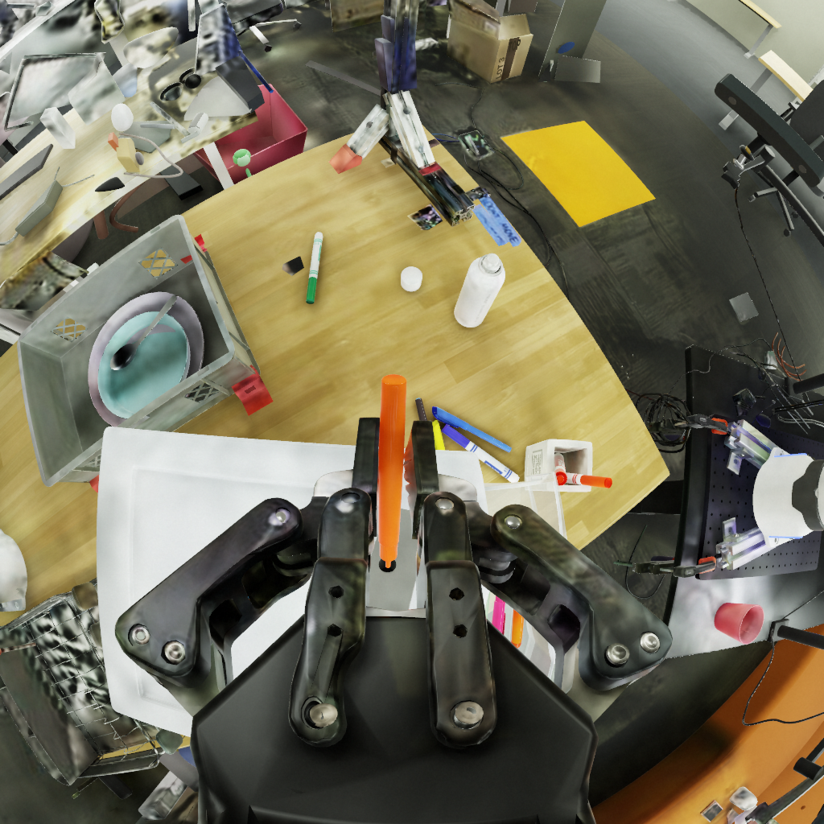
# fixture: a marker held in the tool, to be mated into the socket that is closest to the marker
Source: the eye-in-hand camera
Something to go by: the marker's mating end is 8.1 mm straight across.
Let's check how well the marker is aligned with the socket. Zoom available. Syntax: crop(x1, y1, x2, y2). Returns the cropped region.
crop(350, 530, 460, 640)
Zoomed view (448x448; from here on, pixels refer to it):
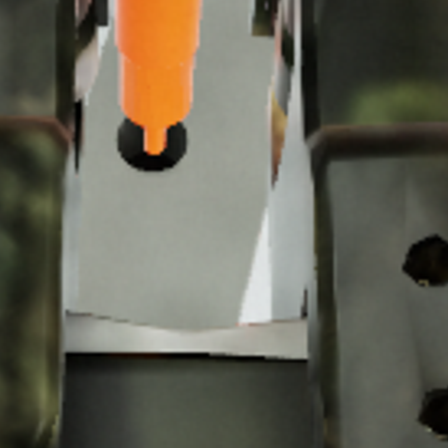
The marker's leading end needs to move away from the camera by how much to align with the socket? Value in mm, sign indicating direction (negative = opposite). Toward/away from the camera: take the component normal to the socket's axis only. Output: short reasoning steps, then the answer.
Leading end at (154, 150), socket at (152, 139)
Gap along the axis ≈ 17.8 mm
Pushed straight in, it lands at (151, 206)
Its miss has a component of 66.1 px toward the camera
Scale that way ≈ 7.07 px/mm
Offset = 66.1 / 7.07 = 9.3 mm
=> 9.3
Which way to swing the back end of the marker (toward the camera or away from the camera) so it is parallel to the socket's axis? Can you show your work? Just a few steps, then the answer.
Leading end at (154, 150)
20 mm back along its center line: (157, 39)
If it were straight, that would be at (157, 76)
The difference has a component of 39.4 px away from the camera
At about 8.17 px/mm, that's 39.4 / 8.17 = 4.8 mm
Its back end leans asin(4.8 / 20) = 14° that way, so its leading end points toward the camera
=> toward
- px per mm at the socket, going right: 7.7
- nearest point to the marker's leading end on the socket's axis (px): (154, 80)
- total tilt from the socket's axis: 14°
